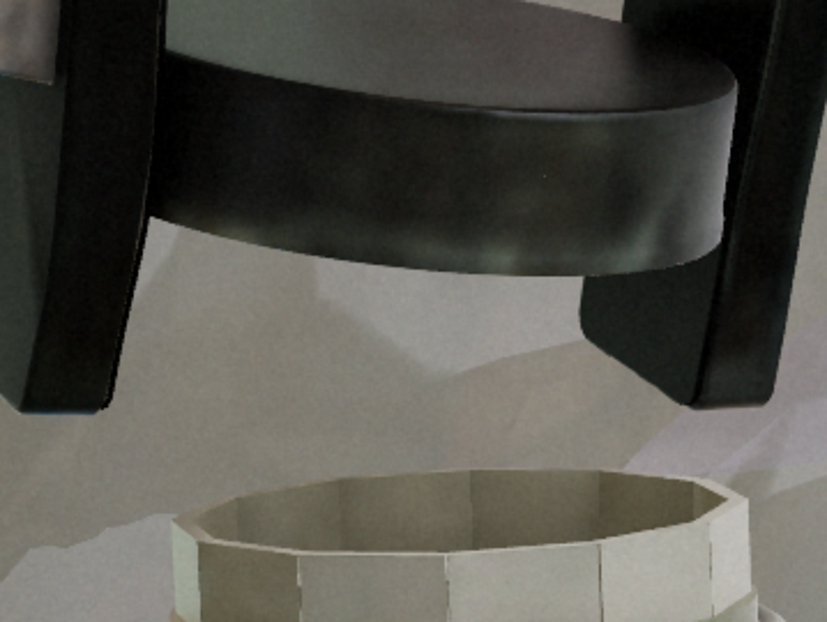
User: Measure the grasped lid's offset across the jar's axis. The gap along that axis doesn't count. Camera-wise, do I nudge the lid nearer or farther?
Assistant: nearer
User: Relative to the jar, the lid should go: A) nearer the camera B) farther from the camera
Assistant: A
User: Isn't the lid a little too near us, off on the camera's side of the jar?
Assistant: No
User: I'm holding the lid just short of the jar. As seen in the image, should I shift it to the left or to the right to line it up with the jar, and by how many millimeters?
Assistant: To the right, 4 mm
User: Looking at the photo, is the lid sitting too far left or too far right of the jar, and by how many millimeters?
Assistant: Too far left, 4 mm
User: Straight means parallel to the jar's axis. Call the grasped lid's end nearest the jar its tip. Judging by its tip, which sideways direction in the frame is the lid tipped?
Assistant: Left
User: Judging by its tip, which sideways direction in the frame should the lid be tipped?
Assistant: Right
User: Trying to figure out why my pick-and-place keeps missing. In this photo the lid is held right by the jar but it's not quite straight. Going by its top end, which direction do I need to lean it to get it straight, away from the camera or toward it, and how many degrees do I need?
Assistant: Away from the camera, 6.5°
